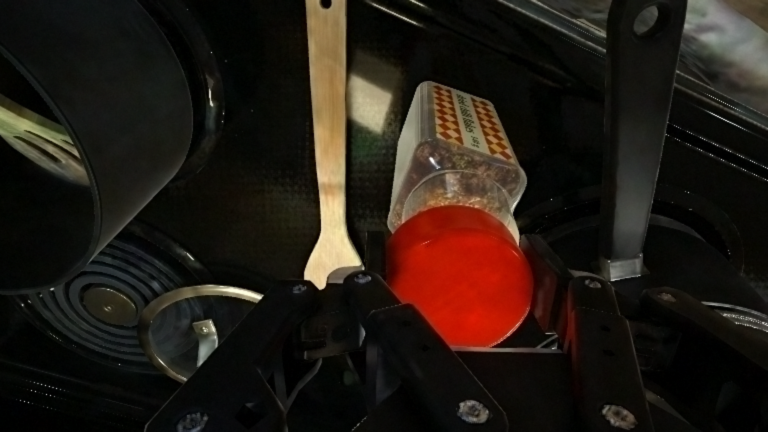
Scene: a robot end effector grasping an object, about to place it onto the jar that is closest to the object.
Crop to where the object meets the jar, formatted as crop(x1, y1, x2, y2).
crop(310, 80, 590, 360)
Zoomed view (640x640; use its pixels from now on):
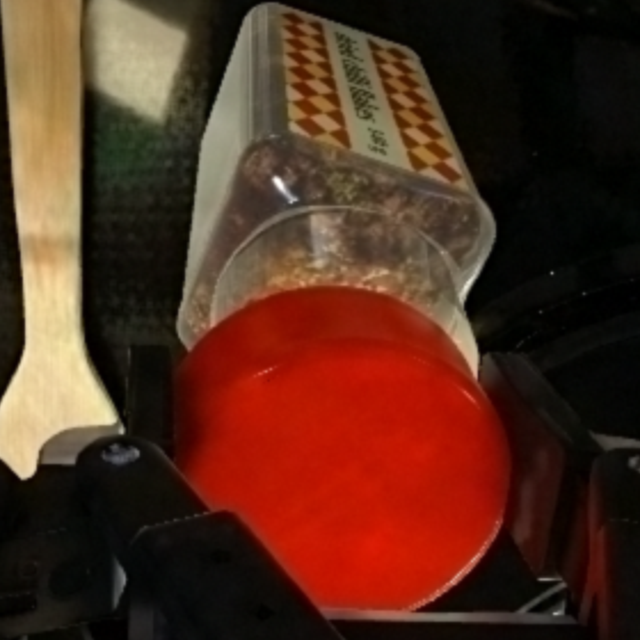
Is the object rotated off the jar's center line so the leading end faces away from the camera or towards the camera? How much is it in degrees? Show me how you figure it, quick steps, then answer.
If it were straight, the object would be seen about 41° from end-on
It's seen about 32° from end-on
Its tail end leans 41 - 32 = 9° towards the camera, so its leading end points away from the camera
=> away, 9°
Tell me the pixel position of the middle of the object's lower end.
(318, 430)
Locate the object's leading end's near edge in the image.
(296, 286)
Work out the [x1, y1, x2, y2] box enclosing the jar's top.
[209, 264, 477, 477]
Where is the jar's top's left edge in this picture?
(211, 393)
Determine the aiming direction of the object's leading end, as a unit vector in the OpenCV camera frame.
[-0.02, -0.40, 0.92]
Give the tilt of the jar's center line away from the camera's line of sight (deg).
38°
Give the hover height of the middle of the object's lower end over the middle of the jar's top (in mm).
13.9 mm
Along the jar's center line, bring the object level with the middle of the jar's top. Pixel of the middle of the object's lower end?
(313, 383)
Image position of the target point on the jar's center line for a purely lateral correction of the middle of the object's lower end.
(349, 426)
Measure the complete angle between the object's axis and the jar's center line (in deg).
11°
